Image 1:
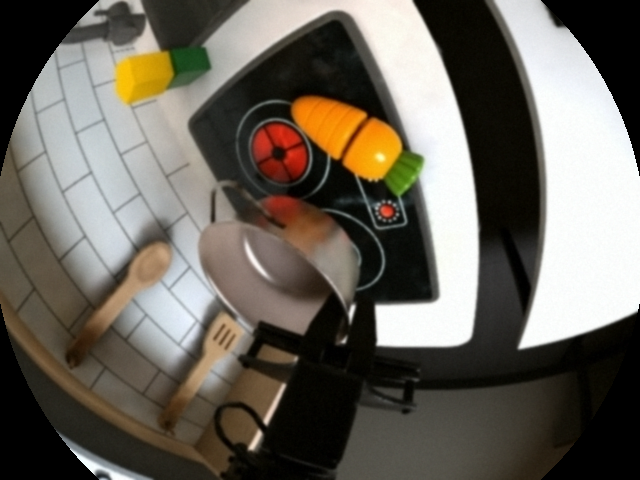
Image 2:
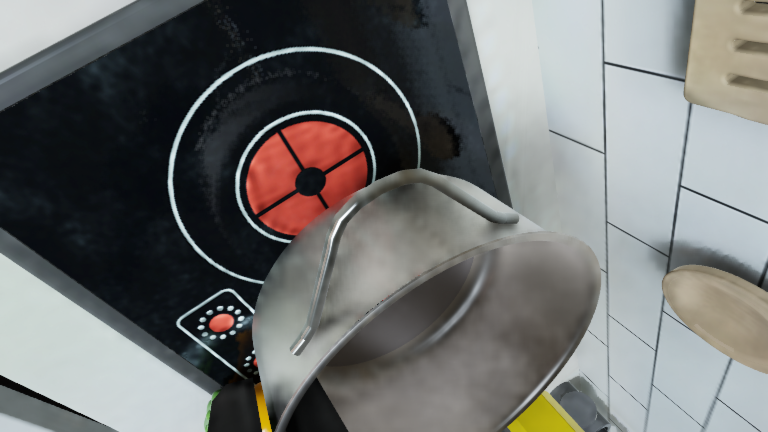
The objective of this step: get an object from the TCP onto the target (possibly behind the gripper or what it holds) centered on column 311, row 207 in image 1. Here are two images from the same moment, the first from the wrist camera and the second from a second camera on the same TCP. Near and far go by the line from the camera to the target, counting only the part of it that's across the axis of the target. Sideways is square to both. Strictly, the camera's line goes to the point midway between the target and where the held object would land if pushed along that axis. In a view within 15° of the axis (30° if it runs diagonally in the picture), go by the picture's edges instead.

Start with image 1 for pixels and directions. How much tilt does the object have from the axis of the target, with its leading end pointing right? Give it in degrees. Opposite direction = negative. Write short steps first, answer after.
Leading end at (297, 254)
50 mm back along its center line: (264, 296)
If it were straight, that would be at (266, 299)
The difference has a component of 3.7 px left
At about 1.45 px/mm, that's 3.7 / 1.45 = 2.6 mm
Its rear end leans asin(2.6 / 50) = 3° that way, so its leading end points right
Answer: +3
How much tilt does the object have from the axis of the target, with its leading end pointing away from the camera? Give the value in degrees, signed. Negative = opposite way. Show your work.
Leading end at (297, 254)
50 mm back along its center line: (264, 296)
If it were straight, that would be at (266, 299)
The difference has a component of 1.3 px towards the camera
At about 0.61 px/mm, that's 1.3 / 0.61 = 2.1 mm
Its rear end leans asin(2.1 / 50) = 2° that way, so its leading end points away from the camera
Answer: +2
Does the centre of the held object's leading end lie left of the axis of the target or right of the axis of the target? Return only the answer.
right
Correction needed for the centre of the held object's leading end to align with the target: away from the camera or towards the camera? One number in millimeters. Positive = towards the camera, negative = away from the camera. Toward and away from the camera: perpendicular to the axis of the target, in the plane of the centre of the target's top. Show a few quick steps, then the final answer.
Image 1: leading end at (297, 254), target at (311, 207)
Image 2: leading end at (384, 285), target at (354, 267)
Let g be the gap along the axis, d the offset away from image 1's camera, and s the offset to the right in image 1
s ≈ 13.7 mm
In image 1 it looks 37.0 mm out along the axis: 0.63 g + 0.77 d - 0.04 s = 37.0
In image 2 it looks 13.0 mm out along the axis: 0.69 g - 0.4 d - 0.61 s = 13.0
Solving: g = 40.2 mm, d = 15.9 mm
Answer: +15.9
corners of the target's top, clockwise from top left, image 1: (190, 125), (338, 16), (433, 299), (300, 301)
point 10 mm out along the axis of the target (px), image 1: (306, 213)
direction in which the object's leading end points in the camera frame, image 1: [0.38, -0.55, 0.74]
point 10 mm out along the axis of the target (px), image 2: (362, 278)
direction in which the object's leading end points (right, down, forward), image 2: [-0.46, -0.52, 0.72]
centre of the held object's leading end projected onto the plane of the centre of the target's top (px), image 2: (347, 235)
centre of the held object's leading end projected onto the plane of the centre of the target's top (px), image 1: (315, 226)
